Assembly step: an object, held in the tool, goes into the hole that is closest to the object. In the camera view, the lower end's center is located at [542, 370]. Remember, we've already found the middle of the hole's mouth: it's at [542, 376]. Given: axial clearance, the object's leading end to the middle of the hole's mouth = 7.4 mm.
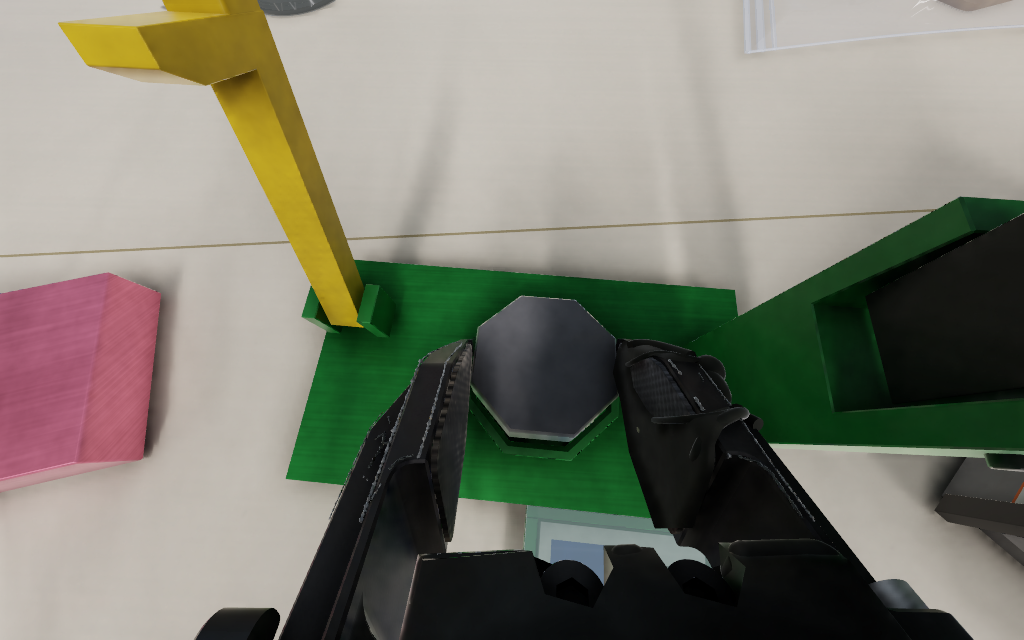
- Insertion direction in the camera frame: [0.01, 0.32, 0.95]
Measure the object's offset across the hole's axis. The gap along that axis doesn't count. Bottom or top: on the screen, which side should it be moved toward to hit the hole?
bottom
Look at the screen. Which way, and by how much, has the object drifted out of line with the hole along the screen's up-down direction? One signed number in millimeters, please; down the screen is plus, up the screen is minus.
-0.6 mm
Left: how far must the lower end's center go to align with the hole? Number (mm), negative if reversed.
-0.5
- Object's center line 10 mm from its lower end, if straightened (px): [544, 365]
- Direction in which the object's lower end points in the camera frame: [-0.01, 0.43, 0.90]
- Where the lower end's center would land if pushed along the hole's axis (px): [540, 374]
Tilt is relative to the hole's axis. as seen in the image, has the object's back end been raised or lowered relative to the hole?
it's been raised.
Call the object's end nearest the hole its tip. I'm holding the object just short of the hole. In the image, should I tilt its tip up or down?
Up
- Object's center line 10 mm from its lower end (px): [544, 361]
